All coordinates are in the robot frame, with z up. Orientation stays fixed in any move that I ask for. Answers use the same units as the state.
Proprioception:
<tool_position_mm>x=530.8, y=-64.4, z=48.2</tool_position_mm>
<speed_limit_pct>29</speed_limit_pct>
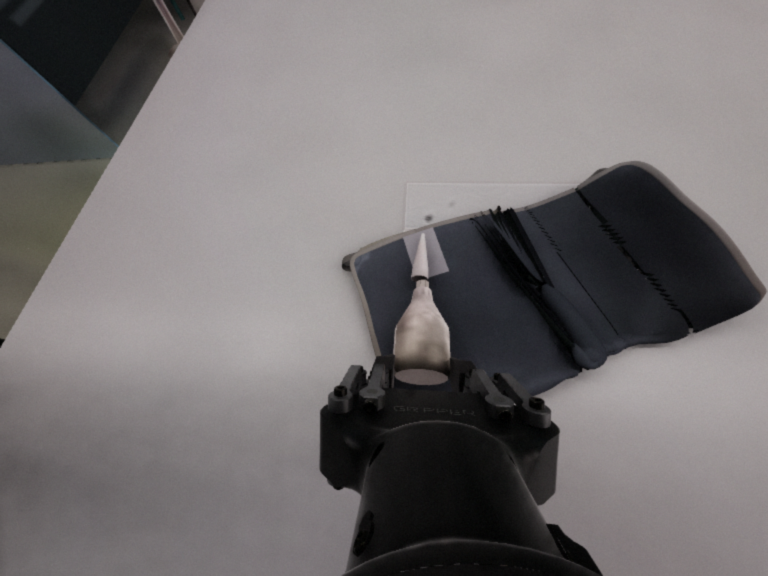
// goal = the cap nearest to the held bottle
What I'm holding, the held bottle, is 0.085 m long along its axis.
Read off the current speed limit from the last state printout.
29%
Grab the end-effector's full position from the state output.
x=530.8, y=-64.4, z=48.2
